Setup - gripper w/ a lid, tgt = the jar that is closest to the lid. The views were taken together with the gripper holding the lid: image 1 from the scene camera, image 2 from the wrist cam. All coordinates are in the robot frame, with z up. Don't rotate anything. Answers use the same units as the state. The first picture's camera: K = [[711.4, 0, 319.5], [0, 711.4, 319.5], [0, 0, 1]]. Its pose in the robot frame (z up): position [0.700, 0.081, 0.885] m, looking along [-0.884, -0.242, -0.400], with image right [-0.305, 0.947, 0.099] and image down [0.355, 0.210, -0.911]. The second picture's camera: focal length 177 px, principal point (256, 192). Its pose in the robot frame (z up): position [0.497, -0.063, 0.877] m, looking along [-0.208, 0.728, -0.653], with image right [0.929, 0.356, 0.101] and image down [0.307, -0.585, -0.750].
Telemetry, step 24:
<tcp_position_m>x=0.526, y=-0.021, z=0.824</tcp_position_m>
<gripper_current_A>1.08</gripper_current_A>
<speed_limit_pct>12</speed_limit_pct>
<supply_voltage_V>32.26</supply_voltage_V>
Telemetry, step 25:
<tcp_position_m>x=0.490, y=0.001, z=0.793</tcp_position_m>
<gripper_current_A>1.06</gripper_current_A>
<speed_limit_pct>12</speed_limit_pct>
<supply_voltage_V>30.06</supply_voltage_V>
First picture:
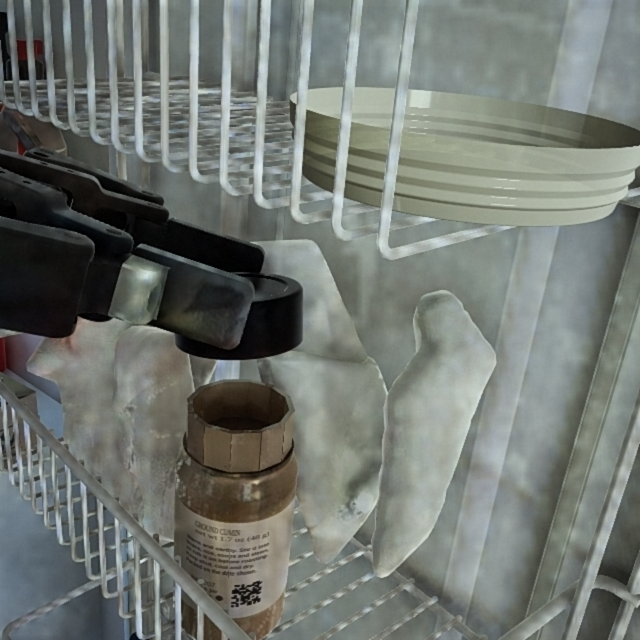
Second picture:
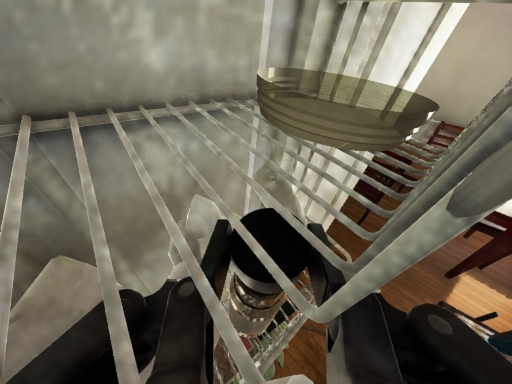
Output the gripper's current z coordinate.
0.793 m
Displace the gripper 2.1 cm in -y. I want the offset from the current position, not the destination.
x=0.000, y=-0.021, z=0.000
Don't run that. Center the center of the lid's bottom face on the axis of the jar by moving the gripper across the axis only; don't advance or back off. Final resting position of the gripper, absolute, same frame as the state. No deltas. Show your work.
Now at x=0.490, y=0.001, z=0.793
Move by x=-0.001, y=0.002, z=0.000
x: 0.490 - 0.001 = 0.489
y: 0.001 + 0.002 = 0.003
z: 0.793 + 0.000 = 0.793
=> x=0.489, y=0.003, z=0.793
